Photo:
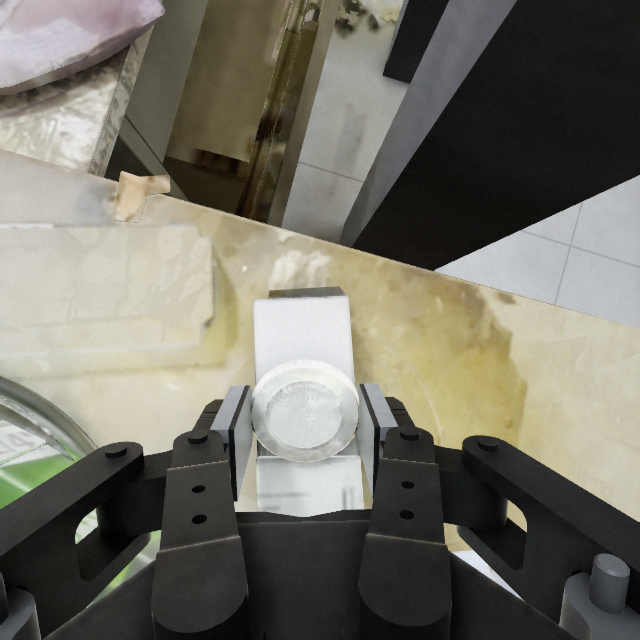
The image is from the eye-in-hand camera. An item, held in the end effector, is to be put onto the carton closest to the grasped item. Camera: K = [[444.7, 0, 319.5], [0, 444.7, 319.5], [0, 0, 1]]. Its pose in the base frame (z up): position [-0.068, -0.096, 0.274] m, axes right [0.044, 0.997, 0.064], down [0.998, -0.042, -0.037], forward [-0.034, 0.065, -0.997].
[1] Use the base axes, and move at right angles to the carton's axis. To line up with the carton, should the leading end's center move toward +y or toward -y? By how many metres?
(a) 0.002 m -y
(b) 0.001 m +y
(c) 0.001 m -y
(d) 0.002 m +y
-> b
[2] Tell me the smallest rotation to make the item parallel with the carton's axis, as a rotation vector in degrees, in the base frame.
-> [-3, -20, 0]
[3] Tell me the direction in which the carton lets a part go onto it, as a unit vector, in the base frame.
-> [0.00, 0.00, -1.00]
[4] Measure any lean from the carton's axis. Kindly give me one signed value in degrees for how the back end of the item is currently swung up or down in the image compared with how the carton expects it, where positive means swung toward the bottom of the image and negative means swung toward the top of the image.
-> +20.3°
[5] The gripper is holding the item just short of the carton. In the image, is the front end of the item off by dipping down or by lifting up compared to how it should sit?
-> up
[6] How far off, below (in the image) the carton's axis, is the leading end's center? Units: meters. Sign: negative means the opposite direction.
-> +0.010
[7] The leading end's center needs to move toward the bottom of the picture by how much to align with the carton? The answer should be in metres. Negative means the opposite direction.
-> -0.010
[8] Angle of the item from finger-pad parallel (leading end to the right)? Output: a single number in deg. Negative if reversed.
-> +0.3
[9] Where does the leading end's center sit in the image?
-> x=305, y=408
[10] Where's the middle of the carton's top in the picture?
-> x=305, y=378
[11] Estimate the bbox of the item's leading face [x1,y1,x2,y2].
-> [250, 358, 359, 455]
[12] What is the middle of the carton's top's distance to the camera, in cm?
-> 16.9 cm
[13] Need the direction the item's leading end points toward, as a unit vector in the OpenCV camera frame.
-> [-0.03, -0.31, 0.95]
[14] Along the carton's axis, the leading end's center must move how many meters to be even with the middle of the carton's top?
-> Can't tell exactly from nearly end-on: probably 0.002 to 0.020 m. A side view would settle it.
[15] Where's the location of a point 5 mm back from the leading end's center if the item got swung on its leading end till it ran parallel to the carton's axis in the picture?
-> x=305, y=411
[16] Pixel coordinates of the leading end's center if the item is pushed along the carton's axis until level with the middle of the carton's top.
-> x=304, y=405
